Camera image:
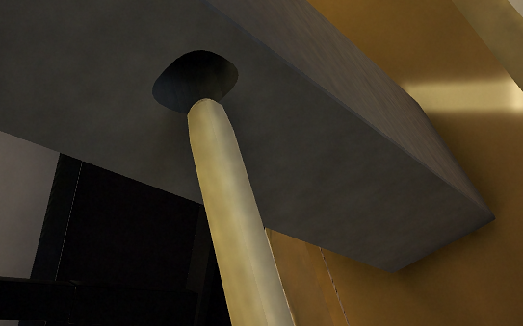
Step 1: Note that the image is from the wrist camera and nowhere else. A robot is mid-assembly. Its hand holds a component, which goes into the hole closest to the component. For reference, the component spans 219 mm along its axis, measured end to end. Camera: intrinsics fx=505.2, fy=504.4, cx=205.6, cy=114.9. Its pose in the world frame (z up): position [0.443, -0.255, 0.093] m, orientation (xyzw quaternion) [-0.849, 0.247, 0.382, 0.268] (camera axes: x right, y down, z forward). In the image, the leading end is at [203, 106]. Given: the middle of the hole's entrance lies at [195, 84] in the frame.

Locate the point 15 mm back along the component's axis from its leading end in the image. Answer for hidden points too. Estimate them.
[247, 269]

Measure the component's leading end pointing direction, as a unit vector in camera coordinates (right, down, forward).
[-0.22, -0.81, 0.54]

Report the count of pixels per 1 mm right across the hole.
10.2

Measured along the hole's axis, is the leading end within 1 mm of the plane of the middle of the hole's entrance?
No

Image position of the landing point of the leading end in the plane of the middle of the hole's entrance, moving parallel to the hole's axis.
[193, 71]

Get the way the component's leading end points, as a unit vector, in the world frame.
[0.10, 0.99, 0.08]

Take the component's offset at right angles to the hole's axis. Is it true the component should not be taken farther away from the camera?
No

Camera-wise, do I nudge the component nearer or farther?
farther

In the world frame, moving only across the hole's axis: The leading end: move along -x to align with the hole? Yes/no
Yes

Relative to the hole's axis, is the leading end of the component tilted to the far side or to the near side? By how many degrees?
Near side, 7°

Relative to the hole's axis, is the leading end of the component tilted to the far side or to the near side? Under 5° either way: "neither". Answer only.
Near side

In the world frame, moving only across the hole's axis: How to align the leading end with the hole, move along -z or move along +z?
-z
